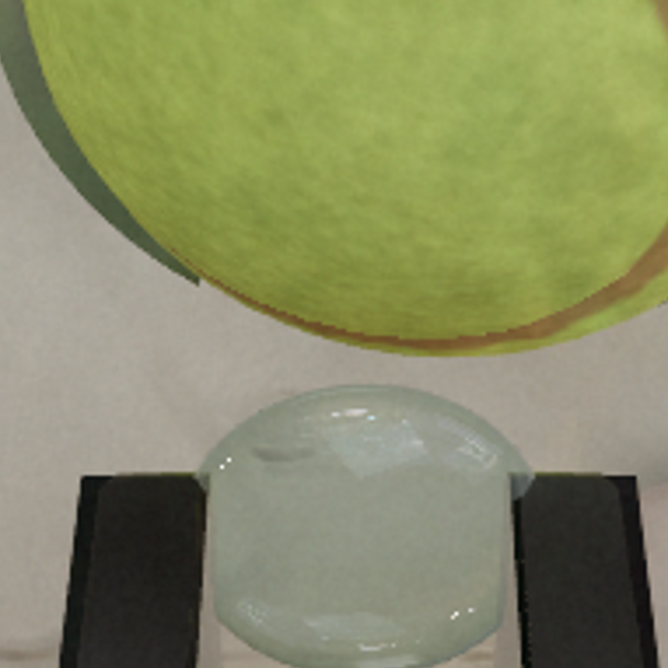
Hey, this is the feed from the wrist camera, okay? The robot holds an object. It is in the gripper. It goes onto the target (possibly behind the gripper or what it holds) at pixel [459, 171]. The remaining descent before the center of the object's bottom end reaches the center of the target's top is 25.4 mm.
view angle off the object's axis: 43°
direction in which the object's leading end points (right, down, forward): [-0.02, -0.56, 0.83]
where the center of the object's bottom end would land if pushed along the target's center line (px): [368, 236]
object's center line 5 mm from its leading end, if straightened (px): [363, 557]
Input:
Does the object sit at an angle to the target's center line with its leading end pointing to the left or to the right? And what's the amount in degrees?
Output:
left, 1°
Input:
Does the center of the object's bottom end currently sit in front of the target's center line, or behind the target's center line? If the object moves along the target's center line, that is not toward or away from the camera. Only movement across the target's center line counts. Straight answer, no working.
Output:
behind
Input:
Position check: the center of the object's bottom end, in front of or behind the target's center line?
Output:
behind
